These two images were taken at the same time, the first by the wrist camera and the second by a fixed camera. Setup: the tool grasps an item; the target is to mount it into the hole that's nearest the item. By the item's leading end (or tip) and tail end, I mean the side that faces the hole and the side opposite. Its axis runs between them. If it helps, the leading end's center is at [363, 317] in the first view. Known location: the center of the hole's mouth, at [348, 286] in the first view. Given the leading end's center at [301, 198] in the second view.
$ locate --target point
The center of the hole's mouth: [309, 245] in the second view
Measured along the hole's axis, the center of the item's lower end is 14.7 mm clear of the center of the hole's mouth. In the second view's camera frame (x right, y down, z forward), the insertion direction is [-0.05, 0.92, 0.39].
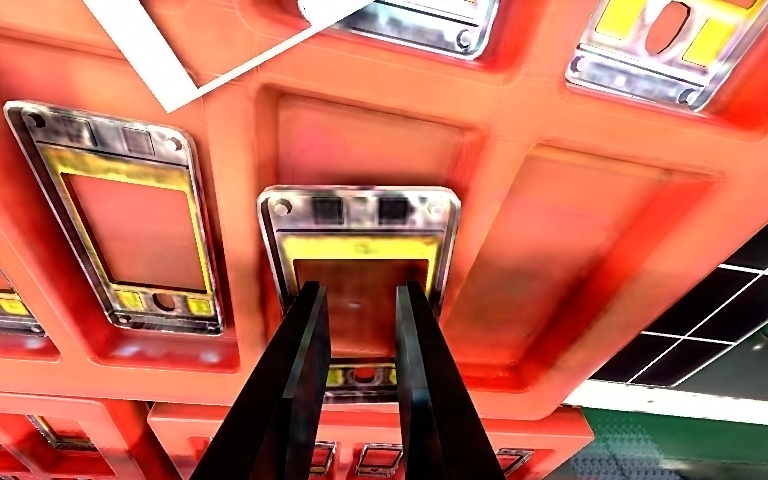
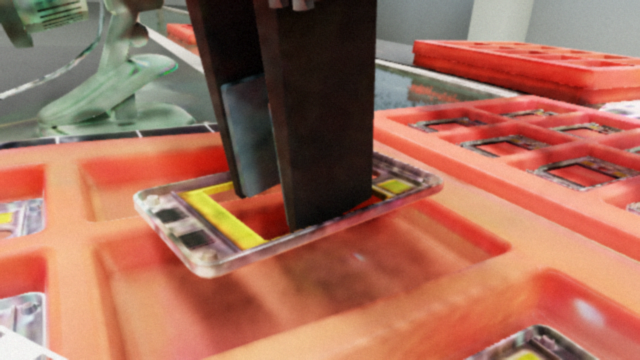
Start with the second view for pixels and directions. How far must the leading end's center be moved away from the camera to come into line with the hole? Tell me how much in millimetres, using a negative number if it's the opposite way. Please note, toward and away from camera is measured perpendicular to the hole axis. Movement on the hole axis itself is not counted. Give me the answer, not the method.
-5.1
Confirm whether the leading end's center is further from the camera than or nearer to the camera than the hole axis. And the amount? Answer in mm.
5.1 mm further
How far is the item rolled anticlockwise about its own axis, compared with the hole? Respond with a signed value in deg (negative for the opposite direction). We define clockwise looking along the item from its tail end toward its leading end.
9
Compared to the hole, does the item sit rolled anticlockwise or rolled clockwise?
anticlockwise
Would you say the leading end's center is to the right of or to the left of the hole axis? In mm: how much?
3.4 mm left
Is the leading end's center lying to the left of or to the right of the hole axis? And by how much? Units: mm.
3.4 mm left
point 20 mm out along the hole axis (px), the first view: [343, 329]
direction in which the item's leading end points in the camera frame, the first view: [-0.03, -0.55, 0.84]
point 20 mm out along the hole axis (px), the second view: [312, 191]
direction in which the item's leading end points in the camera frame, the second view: [-0.06, 0.92, 0.39]
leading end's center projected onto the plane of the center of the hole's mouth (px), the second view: [300, 236]
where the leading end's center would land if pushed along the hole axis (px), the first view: [364, 287]
